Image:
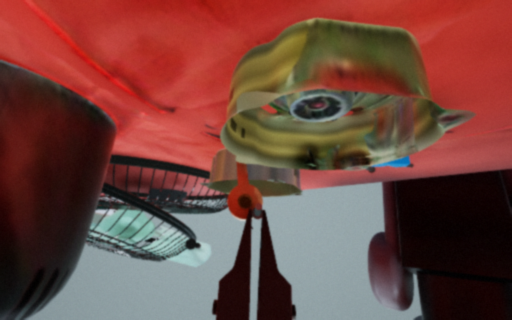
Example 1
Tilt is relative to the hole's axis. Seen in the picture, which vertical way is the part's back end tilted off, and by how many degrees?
Up, 7°
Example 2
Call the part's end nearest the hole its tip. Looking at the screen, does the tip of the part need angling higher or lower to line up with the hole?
Higher
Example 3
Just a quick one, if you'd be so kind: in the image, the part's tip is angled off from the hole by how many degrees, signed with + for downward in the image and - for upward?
+7°
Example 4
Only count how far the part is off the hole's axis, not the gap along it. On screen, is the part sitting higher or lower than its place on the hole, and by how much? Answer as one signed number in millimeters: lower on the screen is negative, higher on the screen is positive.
-6.8 mm
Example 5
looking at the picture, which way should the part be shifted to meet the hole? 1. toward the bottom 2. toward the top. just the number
2
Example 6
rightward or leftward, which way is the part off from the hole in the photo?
rightward
